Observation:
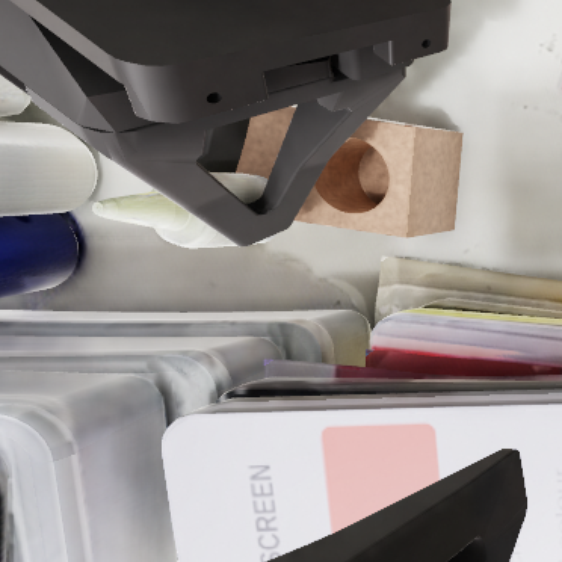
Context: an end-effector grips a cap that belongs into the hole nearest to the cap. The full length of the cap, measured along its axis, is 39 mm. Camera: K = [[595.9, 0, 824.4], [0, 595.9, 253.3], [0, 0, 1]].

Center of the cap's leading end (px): (255, 209)
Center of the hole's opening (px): (351, 175)
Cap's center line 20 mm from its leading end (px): (184, 210)
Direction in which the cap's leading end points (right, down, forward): [0.12, -0.09, 0.99]
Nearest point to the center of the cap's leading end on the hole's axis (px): (295, 175)
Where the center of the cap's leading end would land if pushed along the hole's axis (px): (315, 205)
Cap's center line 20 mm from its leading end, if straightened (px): (195, 212)
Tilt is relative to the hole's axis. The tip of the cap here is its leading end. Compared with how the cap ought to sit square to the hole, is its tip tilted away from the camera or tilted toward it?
Toward it
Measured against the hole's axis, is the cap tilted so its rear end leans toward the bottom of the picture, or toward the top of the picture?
Up
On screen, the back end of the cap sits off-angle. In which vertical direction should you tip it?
Down
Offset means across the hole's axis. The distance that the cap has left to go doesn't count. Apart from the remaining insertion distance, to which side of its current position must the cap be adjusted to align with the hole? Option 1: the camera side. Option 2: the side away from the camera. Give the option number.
1
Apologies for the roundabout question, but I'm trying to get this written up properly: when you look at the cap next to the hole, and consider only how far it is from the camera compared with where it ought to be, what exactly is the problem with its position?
It's too far from the camera
